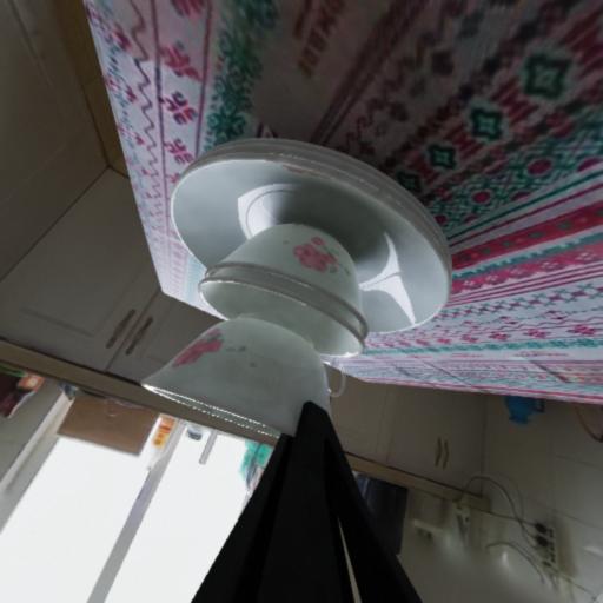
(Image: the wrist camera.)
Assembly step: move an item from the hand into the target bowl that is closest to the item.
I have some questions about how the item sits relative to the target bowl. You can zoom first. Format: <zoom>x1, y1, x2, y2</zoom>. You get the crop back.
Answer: <zoom>90, 170, 430, 510</zoom>
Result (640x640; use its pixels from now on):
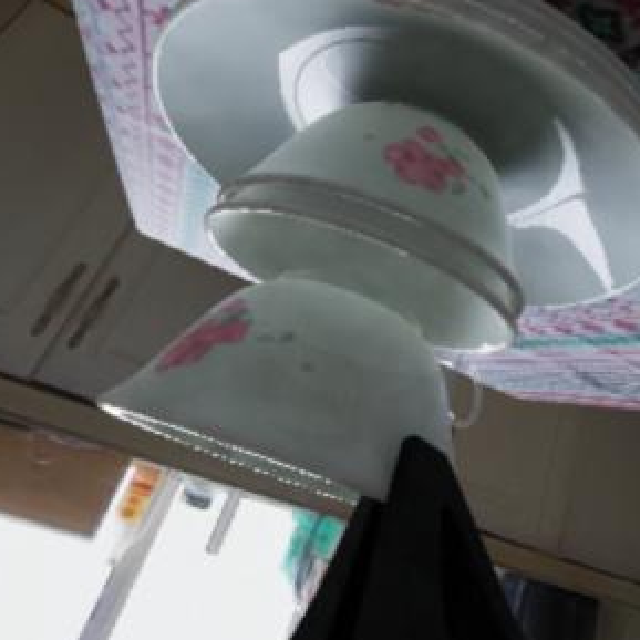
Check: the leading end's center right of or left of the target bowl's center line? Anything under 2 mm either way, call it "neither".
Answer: neither
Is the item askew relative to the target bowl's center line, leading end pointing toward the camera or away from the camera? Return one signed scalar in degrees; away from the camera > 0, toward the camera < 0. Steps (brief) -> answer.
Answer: If it were straight, the item would be seen about 77° from end-on
It's seen about 69° from end-on
Its tail end leans 77 - 69 = 8° toward the camera, so its leading end points away from the camera
Final answer: 8
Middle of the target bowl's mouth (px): [356, 293]
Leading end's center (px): [347, 311]
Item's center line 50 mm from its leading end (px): [289, 459]
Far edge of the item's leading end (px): [339, 333]
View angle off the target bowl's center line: 75°
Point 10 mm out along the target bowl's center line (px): [345, 321]
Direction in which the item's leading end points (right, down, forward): [0.29, -0.81, 0.51]
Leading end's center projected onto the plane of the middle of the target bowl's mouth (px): [352, 298]
